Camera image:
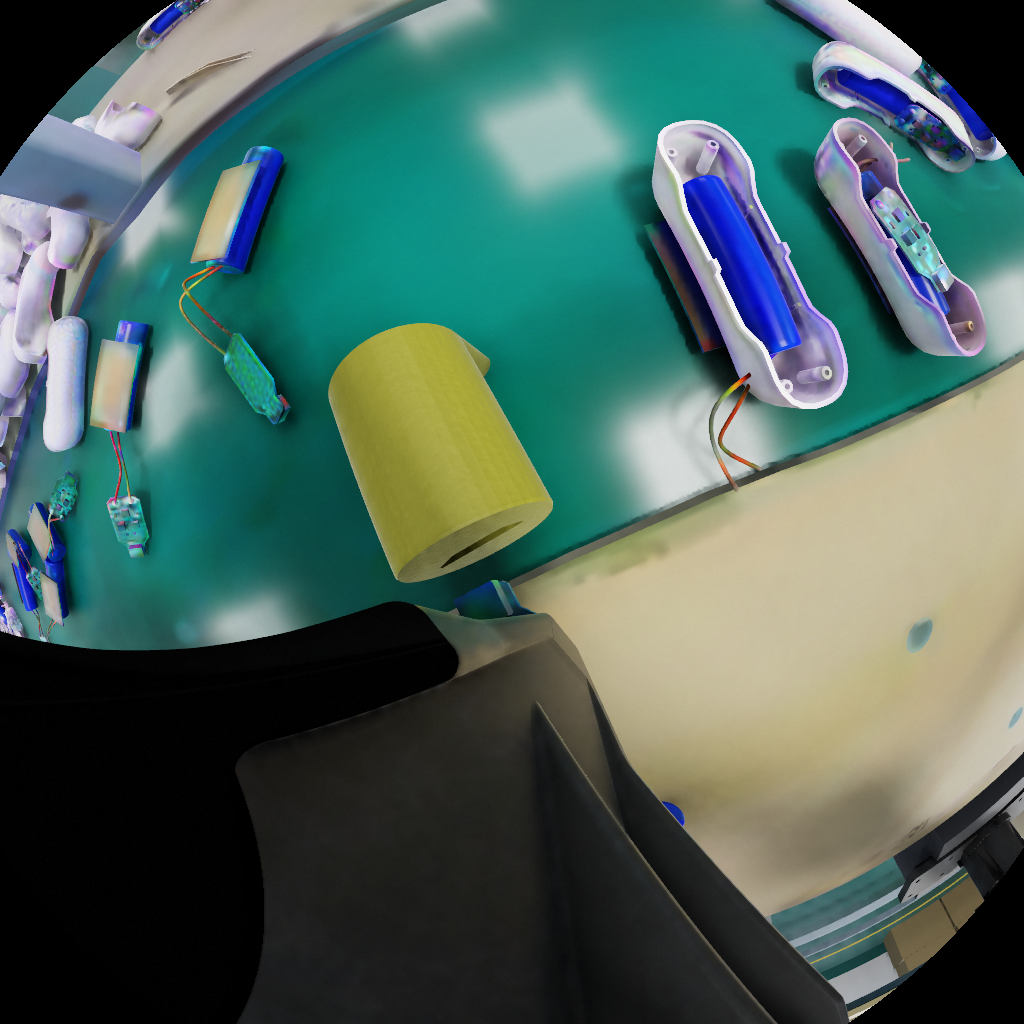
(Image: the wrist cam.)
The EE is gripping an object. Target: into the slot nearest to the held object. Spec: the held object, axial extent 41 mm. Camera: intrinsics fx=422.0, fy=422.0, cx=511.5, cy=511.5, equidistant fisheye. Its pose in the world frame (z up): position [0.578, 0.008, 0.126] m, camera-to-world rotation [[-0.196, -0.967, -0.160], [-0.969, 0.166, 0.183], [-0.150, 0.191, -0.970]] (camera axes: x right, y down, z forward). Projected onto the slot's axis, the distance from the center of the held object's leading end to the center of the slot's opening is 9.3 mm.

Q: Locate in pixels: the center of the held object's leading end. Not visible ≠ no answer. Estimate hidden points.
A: x=476, y=589

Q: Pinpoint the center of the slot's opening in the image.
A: x=476, y=545

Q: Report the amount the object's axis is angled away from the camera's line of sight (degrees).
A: 85 deg

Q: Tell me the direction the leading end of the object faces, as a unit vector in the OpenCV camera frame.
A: [-0.44, -0.87, 0.22]

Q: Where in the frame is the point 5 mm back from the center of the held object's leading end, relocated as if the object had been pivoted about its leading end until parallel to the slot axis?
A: x=487, y=612

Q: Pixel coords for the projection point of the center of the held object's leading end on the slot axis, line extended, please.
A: x=495, y=584

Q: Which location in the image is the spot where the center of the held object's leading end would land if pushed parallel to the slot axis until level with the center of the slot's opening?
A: x=455, y=547

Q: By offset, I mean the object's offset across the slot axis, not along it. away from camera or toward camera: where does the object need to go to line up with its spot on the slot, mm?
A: away from camera, 6.8 mm

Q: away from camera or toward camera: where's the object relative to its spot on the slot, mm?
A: toward camera, 6.8 mm

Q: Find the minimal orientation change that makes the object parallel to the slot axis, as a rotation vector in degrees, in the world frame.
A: [0, 1, 0]

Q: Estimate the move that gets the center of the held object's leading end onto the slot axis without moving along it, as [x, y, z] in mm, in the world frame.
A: [-1.9, -2.1, -7.4]

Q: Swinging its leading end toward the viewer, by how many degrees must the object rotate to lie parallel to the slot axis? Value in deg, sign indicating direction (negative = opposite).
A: -1

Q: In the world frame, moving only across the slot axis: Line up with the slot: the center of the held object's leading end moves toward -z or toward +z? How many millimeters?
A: -z, 7.4 mm

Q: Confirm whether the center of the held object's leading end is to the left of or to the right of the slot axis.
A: Left

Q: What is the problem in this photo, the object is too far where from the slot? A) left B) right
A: A

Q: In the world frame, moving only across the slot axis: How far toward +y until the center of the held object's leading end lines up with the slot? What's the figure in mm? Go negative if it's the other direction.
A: -2.1
